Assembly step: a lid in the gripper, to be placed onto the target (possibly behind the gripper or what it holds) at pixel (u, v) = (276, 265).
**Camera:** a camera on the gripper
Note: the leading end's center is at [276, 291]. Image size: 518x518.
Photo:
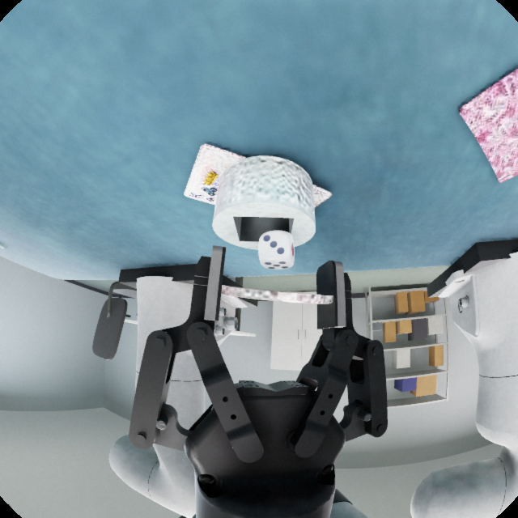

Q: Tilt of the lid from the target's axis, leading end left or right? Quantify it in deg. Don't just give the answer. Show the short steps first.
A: Leading end at [276, 291]
10 mm back along its center line: [274, 309]
If it were straight, that would be at [275, 309]
The difference has a component of 1.2 px left
At about 1.91 px/mm, that's 1.2 / 1.91 = 0.6 mm
Its rear end leans asin(0.6 / 10) = 3° that way, so its leading end points right
Answer: 3 deg right

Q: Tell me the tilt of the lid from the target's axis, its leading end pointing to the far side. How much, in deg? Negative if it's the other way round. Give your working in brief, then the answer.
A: If it were straight, the lid would be seen about 78° from end-on
It's seen about 90° from end-on
Its rear end leans 90 - 78 = 12° to the far side, so its leading end points to the near side
Answer: -12

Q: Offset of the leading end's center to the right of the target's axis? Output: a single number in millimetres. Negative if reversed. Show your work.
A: Leading end at [276, 291], target at [276, 265]
Gap along the axis ≈ 14.0 mm
Pushed straight on, it lands at [277, 265]
Its miss has a component of 0.6 px right
Scale that way ≈ 1.84 px/mm
Offset = 0.6 / 1.84 = 0.3 mm
Answer: 0.3

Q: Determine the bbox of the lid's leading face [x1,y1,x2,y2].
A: [219, 285, 333, 295]

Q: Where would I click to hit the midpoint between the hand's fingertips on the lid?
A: [276, 262]

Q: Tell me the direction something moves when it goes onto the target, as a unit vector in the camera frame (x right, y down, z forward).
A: [0.05, -0.94, 0.34]

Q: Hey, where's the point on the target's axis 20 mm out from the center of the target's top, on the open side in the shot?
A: [275, 302]
